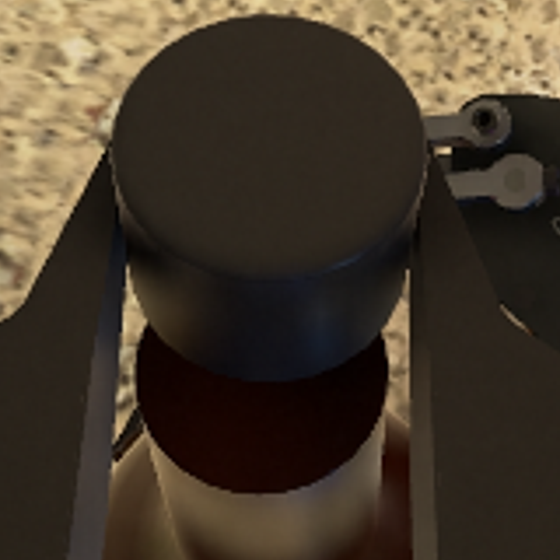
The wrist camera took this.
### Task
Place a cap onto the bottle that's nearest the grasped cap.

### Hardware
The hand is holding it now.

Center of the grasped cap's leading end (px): (268, 253)
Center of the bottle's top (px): (261, 365)
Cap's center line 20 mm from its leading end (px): (269, 156)
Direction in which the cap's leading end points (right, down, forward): [-0.05, 0.50, 0.86]
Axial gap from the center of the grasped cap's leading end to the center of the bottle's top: 3.0 mm

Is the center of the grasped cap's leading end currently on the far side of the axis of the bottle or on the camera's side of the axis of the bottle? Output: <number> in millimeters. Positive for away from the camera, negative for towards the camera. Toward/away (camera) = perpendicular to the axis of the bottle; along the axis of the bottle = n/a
12.0

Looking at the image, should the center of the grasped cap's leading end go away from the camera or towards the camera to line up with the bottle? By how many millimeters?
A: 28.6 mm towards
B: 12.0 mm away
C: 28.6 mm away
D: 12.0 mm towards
D

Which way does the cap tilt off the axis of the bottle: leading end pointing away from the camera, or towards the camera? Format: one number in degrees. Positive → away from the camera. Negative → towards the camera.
-5

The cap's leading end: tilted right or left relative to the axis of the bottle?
Left

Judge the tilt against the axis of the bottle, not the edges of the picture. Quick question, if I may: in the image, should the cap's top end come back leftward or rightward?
It should come back 2° leftward.
